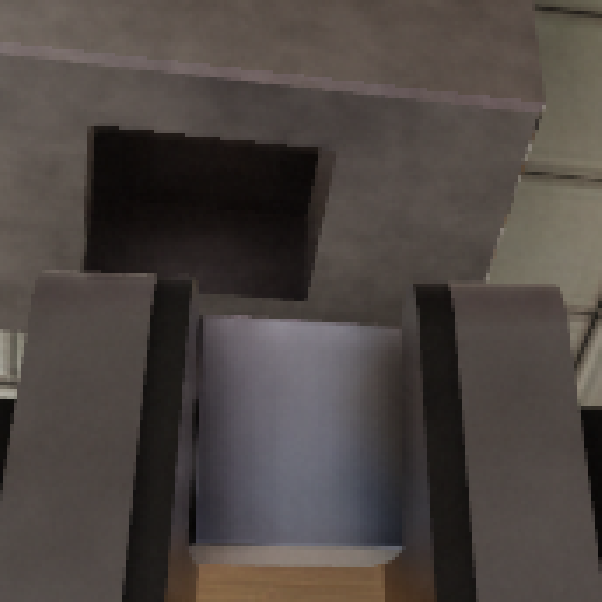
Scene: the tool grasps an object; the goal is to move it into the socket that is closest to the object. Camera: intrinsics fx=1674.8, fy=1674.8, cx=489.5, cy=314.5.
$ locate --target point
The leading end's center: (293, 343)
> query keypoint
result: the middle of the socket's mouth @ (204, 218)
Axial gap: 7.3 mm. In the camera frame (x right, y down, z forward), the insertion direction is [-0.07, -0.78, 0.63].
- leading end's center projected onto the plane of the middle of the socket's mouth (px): (295, 236)
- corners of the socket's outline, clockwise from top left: (88, 124), (337, 150), (306, 301), (81, 282)
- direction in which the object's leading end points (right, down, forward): [-0.01, -0.97, 0.23]

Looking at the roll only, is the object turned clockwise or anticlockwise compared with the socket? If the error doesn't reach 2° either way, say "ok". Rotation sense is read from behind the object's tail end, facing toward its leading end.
clockwise
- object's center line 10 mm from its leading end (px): (290, 543)

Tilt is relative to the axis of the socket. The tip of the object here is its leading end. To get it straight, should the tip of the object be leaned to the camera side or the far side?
Lean it 25.9° to the far side.

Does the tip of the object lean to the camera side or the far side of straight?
It leans to the camera side, by 25.9°.

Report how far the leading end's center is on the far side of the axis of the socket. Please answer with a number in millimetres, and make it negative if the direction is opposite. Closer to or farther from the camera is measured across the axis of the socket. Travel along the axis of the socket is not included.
1.1

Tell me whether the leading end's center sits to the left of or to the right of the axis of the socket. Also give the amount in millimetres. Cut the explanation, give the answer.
right, 4.7 mm

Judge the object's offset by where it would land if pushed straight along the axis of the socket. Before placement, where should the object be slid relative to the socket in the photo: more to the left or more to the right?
It should be slid more to the left.
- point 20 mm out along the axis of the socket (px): (186, 550)
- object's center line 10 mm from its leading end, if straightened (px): (292, 512)

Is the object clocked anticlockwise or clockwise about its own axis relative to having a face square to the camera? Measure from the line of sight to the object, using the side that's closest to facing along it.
clockwise
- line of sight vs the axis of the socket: 47.8°

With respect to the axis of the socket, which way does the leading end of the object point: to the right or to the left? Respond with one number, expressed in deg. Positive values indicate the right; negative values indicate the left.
-0.5
